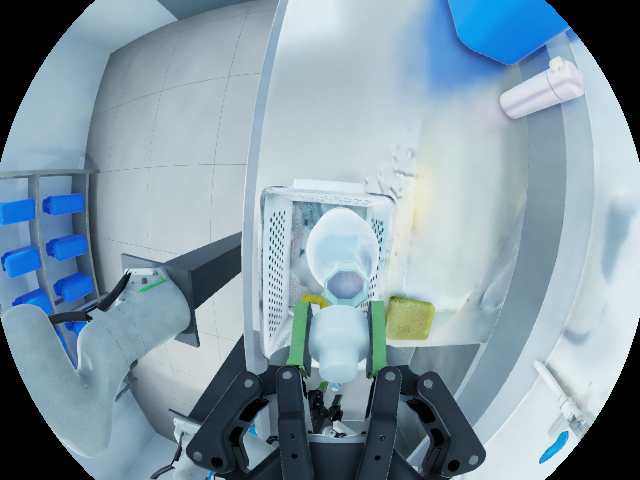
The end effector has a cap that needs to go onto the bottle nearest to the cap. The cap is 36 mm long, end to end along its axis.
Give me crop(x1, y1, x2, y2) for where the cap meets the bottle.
crop(240, 250, 410, 420)
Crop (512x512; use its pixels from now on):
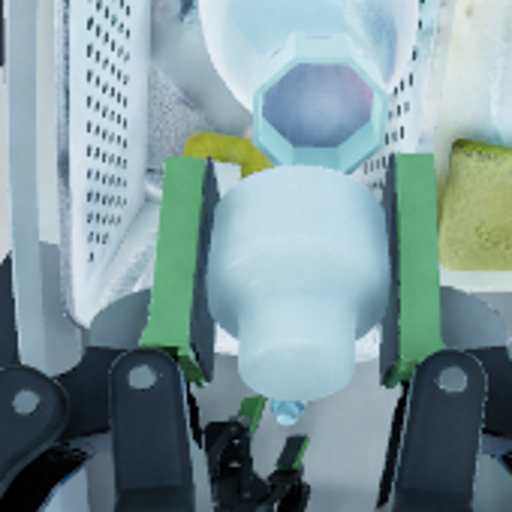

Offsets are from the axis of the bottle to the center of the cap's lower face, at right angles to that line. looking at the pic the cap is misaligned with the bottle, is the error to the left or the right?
to the left

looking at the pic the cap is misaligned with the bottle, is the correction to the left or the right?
to the right

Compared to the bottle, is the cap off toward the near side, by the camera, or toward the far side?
Toward the far side, 18.8 mm.

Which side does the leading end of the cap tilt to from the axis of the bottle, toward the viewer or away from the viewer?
Toward

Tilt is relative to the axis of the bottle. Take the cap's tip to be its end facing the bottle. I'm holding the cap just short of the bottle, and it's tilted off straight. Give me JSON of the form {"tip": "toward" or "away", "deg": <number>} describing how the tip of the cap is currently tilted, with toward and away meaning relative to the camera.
{"tip": "toward", "deg": 11.5}
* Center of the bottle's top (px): (320, 121)
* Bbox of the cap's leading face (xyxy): [212, 160, 385, 283]
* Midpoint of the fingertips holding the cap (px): (299, 187)
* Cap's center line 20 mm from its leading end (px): (298, 303)
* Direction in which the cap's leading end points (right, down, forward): [0.07, -0.38, 0.92]
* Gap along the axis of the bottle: 10.1 mm
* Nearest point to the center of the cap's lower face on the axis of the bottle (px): (322, 142)
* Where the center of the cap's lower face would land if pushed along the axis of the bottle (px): (298, 202)
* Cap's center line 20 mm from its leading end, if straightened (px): (298, 287)
